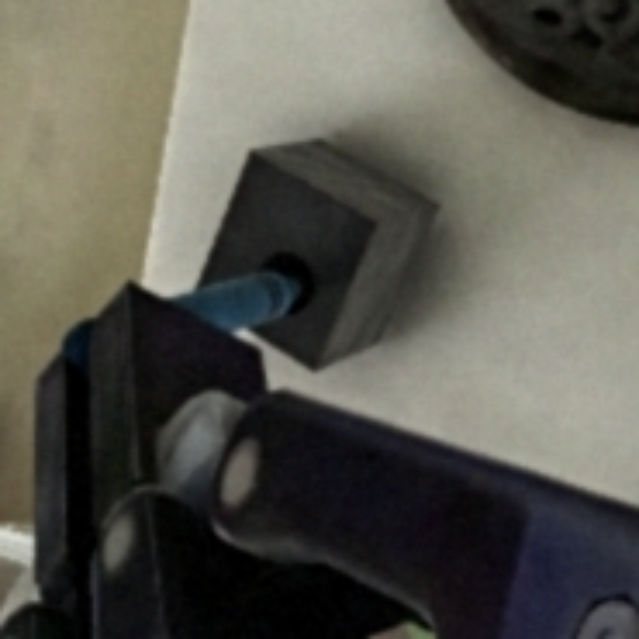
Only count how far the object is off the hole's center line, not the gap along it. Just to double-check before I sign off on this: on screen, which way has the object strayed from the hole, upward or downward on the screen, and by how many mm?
Downward, 1 mm

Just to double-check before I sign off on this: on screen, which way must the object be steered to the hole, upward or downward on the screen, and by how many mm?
Upward, 1 mm

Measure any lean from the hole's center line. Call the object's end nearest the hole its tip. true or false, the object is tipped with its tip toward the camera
false

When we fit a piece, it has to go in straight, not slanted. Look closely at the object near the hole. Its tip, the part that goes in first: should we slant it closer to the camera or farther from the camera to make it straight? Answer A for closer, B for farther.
A

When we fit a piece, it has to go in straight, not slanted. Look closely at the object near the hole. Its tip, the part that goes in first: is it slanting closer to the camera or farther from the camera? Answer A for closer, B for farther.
B

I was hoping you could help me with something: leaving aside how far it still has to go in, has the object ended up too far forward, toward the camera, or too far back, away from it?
forward
